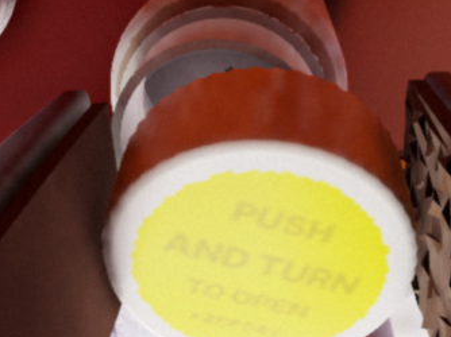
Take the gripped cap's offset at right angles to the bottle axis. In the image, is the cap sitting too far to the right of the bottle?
Yes
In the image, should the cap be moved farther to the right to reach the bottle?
No
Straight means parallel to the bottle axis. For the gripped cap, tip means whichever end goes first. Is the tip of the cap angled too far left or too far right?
Too far left
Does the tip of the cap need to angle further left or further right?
Further right
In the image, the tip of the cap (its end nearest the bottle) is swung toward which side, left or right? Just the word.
left
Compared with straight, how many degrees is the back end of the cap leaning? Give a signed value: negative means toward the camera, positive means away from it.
+11°
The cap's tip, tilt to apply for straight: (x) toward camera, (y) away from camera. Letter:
y
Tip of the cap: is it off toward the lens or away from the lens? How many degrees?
Toward the lens, 11°
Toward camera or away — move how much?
2.1 mm toward the camera.
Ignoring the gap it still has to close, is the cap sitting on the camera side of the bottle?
No
